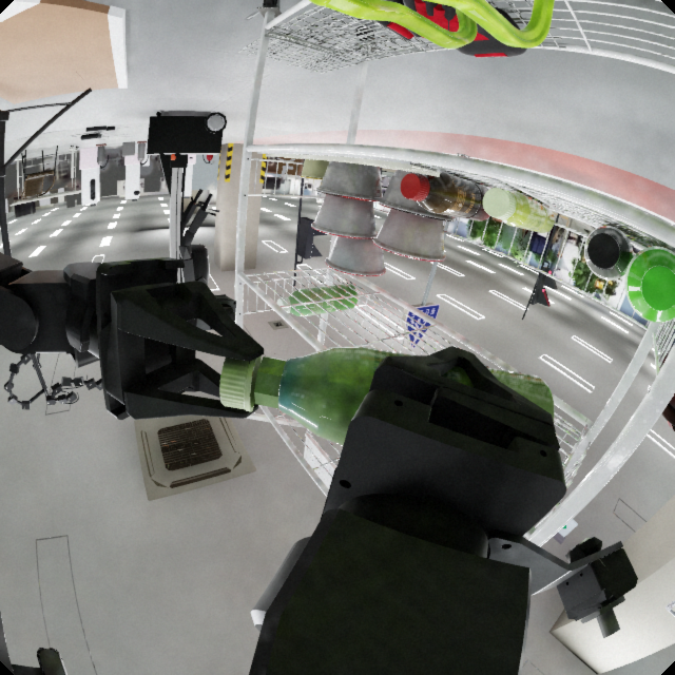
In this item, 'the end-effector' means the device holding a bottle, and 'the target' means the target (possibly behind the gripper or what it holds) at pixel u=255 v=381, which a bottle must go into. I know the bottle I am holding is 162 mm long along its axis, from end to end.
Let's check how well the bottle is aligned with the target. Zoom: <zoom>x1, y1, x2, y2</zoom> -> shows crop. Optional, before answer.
<zoom>240, 310, 410, 480</zoom>
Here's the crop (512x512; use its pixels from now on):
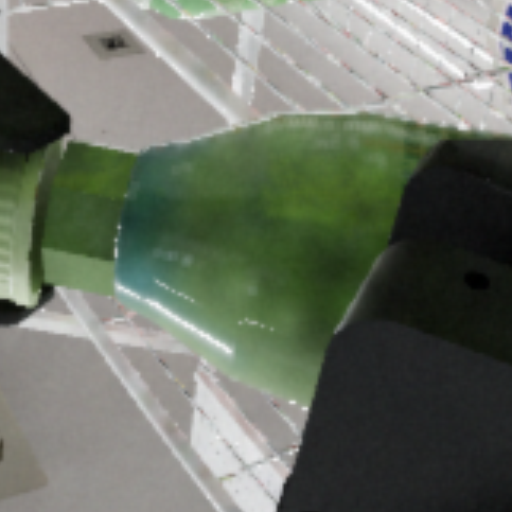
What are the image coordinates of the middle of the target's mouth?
x=44, y=216
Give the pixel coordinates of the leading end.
x=62, y=209
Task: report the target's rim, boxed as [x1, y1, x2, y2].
[28, 138, 60, 295]
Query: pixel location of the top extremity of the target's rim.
x=56, y=137
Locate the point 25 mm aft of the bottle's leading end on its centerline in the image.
x=202, y=235
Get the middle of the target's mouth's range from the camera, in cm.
17.4 cm
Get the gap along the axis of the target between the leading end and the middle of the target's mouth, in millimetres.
3.2 mm
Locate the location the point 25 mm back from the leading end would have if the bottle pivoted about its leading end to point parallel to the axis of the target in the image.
x=203, y=229
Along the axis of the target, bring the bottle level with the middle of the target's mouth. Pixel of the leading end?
x=44, y=207
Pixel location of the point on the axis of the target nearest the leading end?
x=62, y=219
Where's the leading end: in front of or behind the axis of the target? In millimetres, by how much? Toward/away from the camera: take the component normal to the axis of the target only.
Can't tell exactly from this view: somewhere between 7.0 mm in front and 9.0 mm behind. I'd look again from closer, or from another side.
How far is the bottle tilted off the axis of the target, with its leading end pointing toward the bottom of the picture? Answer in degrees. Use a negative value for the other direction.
-2.8
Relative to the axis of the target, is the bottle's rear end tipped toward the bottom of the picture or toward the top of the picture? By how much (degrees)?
down, 2.8°
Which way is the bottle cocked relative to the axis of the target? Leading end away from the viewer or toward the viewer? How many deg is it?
away, 3.6°
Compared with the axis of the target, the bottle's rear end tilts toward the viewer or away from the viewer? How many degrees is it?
toward, 3.6°
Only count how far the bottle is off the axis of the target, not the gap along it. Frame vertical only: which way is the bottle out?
Toward the top
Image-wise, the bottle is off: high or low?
High
